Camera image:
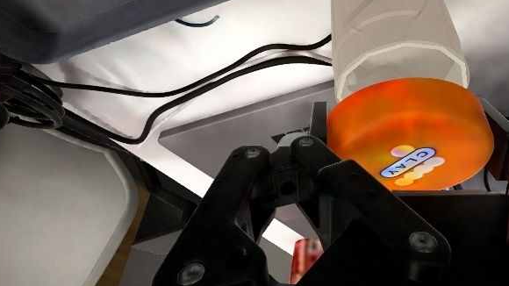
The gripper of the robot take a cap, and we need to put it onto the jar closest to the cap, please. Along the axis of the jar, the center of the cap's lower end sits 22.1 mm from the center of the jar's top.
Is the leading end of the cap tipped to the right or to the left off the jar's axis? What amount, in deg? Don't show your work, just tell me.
0°
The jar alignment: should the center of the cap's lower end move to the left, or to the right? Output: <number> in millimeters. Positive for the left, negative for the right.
-3.4
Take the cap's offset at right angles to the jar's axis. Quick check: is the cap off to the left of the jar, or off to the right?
It's off to the left.
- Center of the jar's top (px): (400, 91)
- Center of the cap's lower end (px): (400, 128)
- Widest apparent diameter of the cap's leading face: 160 px
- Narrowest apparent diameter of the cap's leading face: 86 px
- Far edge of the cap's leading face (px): (408, 163)
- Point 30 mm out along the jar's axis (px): (410, 142)
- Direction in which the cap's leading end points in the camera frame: [-0.01, -0.78, 0.63]
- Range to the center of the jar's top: 17.2 cm
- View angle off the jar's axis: 50°
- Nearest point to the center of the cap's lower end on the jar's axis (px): (408, 127)
